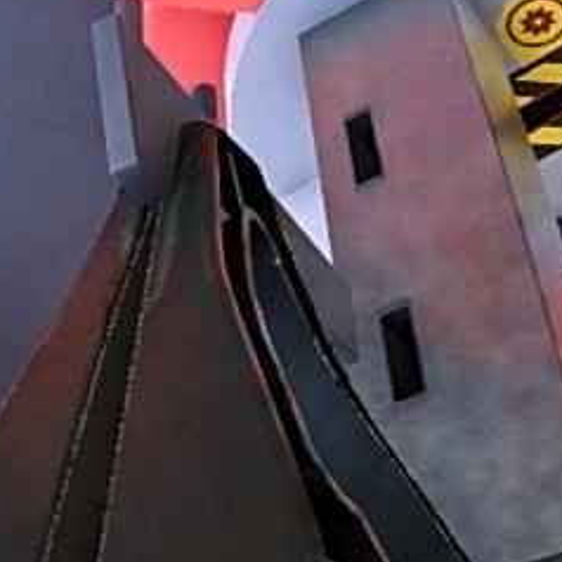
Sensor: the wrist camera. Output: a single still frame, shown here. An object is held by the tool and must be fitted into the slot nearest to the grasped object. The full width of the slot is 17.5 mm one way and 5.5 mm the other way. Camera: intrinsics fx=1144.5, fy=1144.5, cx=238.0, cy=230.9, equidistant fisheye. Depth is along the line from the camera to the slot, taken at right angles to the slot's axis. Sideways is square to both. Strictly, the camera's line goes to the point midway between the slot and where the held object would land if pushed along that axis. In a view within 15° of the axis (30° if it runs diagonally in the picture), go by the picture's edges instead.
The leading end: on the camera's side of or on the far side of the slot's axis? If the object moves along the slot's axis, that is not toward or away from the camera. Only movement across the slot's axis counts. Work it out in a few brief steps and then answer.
Leading end at (345, 327), slot at (401, 352)
Gap along the axis ≈ 11.6 mm
Pushed straight in, it lands at (380, 360)
Its miss has a component of 10.3 px away from the camera
Scale that way ≈ 4.64 px/mm
Offset = 10.3 / 4.64 = 2.2 mm
=> far side
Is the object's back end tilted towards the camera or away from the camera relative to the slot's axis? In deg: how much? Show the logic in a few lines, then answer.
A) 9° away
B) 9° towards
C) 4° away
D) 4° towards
Leading end at (345, 327)
50 mm back along its center line: (175, 141)
If it were straight, that would be at (150, 145)
The difference has a component of 14.7 px towards the camera
At about 4.38 px/mm, that's 14.7 / 4.38 = 3.4 mm
Its back end leans asin(3.4 / 50) = 4° that way, so its leading end points away from the camera
=> D
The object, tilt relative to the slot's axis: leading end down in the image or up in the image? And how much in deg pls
down, 3°
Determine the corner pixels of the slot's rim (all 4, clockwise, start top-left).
(379, 316), (408, 304), (424, 391), (394, 403)
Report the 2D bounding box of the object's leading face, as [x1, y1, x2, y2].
[328, 284, 362, 372]
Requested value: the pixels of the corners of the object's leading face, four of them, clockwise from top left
(328, 292), (350, 284), (362, 364), (339, 372)
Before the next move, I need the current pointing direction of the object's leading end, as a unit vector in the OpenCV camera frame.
[0.49, 0.53, 0.69]
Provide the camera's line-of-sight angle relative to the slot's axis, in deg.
40°
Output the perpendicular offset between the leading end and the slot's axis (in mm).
4.0 mm
